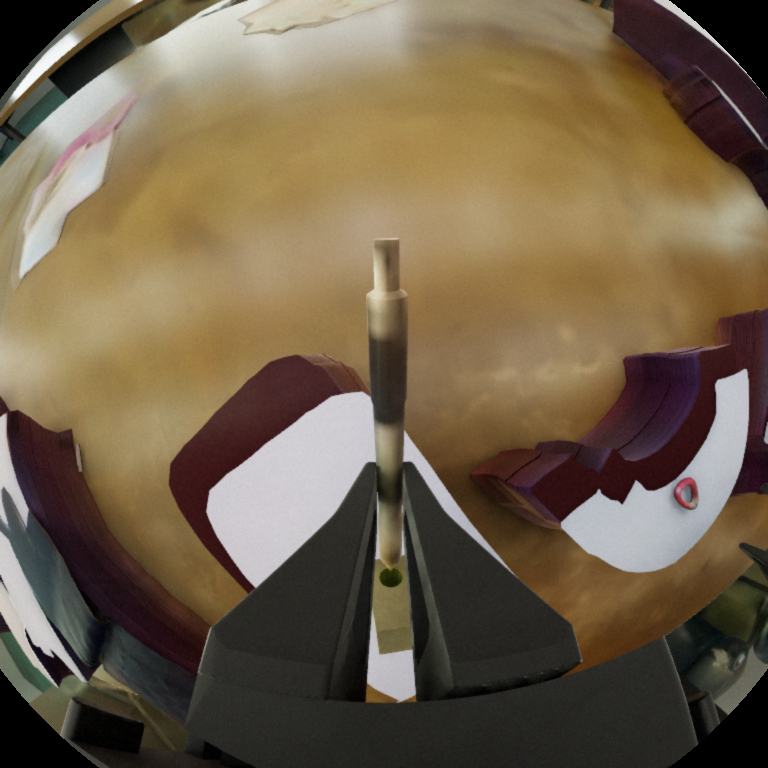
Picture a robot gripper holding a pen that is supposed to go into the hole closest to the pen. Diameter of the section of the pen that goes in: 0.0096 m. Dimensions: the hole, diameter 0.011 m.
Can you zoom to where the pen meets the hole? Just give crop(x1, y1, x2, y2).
crop(360, 510, 460, 610)
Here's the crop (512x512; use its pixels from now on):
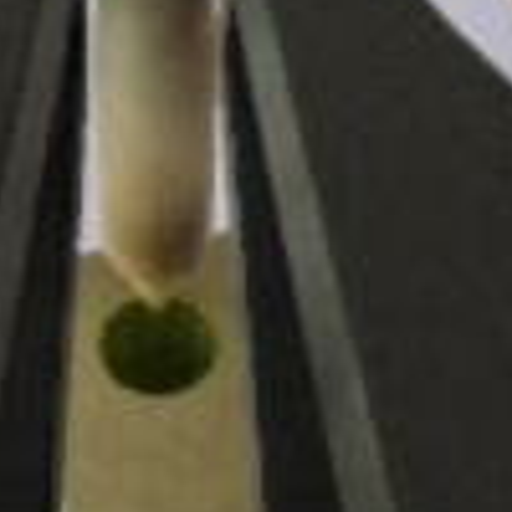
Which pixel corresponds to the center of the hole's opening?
(158, 344)
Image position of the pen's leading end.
(157, 306)
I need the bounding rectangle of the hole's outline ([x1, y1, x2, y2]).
[98, 296, 218, 395]
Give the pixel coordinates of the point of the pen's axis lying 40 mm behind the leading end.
(154, 60)
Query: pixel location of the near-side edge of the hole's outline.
(159, 396)
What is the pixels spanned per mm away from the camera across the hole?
9.2
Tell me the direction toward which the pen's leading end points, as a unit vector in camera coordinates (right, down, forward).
[0.02, 0.87, 0.49]
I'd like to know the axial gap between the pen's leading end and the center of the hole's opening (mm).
0.7 mm
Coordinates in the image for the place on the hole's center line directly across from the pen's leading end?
(158, 341)
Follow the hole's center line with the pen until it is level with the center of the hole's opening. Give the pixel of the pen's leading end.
(157, 309)
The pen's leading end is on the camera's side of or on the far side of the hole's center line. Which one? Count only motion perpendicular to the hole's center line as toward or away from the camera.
Far side
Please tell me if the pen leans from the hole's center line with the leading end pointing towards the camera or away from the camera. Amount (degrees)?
Away, 1°
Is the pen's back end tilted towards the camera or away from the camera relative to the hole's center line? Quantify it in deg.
Towards, 1°
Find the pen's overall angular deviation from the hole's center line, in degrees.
1°
